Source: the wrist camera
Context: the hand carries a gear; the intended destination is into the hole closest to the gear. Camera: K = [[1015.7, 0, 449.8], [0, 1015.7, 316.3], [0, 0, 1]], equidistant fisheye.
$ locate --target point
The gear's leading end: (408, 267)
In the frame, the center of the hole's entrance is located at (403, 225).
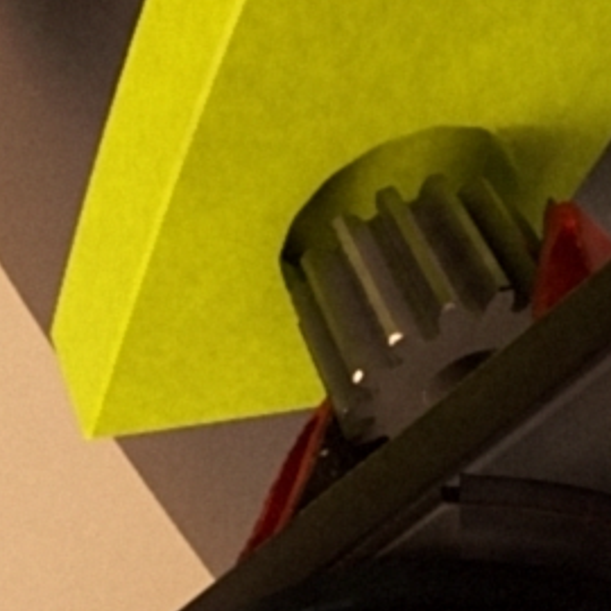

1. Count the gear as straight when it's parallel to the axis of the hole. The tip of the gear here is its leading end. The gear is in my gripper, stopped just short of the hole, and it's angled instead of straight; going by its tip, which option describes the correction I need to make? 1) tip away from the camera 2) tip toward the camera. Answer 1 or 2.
2
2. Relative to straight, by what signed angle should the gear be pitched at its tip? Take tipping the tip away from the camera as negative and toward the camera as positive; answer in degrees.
+6°
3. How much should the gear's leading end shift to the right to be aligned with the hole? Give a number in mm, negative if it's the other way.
2.9
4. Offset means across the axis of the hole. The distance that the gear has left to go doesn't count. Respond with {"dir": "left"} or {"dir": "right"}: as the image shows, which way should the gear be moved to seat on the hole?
{"dir": "right"}
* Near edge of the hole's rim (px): (361, 153)
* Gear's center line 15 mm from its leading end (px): (443, 332)
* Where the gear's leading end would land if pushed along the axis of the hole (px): (387, 232)
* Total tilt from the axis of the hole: 6°
